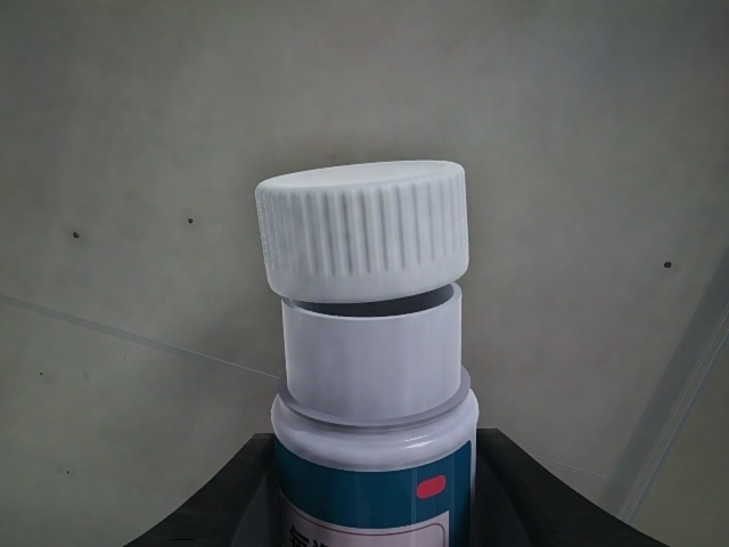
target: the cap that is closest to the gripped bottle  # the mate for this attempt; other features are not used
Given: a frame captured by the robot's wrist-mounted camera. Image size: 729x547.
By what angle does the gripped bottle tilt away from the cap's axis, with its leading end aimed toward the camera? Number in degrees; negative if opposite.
-0.6
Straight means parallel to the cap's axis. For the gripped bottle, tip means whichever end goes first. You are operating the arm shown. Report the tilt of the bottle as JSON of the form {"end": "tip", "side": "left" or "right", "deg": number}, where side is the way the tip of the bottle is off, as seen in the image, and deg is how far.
{"end": "tip", "side": "right", "deg": 3.7}
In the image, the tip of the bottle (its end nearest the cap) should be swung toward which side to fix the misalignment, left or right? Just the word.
left
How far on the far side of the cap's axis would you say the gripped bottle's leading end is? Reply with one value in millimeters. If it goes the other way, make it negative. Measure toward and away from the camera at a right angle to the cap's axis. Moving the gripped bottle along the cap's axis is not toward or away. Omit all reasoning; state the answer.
-5
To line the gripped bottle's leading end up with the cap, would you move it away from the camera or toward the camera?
away
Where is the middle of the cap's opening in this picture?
(368, 271)
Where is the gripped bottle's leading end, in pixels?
(371, 290)
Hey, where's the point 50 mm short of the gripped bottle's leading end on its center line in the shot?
(378, 536)
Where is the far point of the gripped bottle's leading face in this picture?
(368, 268)
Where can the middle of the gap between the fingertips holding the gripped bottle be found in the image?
(375, 472)
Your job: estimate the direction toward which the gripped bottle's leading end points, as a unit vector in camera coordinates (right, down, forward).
[-0.03, -0.97, -0.25]
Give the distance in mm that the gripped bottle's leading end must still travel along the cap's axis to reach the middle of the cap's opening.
2 mm
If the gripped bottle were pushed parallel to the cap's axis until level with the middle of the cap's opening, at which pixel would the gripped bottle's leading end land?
(370, 279)
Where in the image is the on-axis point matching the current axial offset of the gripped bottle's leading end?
(369, 282)
